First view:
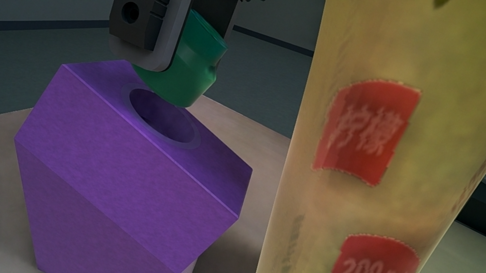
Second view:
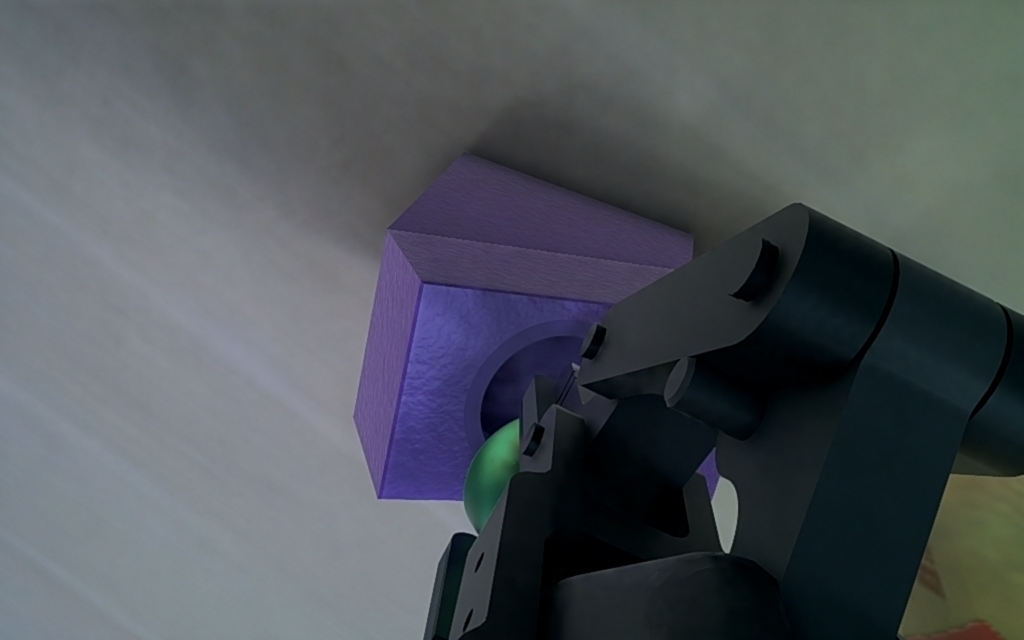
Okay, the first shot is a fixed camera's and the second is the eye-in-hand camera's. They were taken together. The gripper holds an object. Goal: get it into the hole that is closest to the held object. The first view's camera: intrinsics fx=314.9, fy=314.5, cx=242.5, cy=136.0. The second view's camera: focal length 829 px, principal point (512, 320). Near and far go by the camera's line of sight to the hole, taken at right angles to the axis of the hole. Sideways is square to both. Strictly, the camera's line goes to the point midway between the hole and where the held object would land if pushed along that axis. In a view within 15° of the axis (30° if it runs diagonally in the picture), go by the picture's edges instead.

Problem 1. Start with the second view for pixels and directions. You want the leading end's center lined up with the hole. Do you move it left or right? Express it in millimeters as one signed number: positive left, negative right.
-12.5

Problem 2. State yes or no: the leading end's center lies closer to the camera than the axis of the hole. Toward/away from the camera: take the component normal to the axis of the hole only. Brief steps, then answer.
The second view: leading end at (532, 477), hole at (553, 406)
The first view: leading end at (161, 79), hole at (163, 115)
Let g be the gap along the axis, d the offset away from the second view's camera, and s the offset to the right in the second view
s ≈ -12.5 mm
In the second view it looks 8.9 mm out along the axis: 0.57 g + 0.82 d + 0.05 s = 8.9
In the first view it looks 10.7 mm out along the axis: 0.92 g - 0.33 d + 0.23 s = 10.7
Solving: g = 15.1 mm, d = 1.1 mm
So: no

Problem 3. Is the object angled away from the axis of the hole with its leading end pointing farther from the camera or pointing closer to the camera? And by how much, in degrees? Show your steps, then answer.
If it were straight, the object would be seen about 38° from end-on
It's seen about 41° from end-on
Its rear end leans 41 - 38 = 3° farther from the camera, so its leading end points closer to the camera
So: 3 degrees closer
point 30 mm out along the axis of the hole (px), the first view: (205, 64)
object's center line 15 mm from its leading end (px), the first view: (186, 53)
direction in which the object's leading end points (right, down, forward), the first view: [-0.72, 0.63, 0.29]
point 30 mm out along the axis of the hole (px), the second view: (608, 476)
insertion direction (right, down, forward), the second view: [-0.31, -0.36, 0.88]
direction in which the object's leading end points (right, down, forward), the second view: [-0.39, -0.37, 0.84]
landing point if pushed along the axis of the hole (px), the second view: (510, 441)
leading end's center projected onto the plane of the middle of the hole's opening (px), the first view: (140, 106)
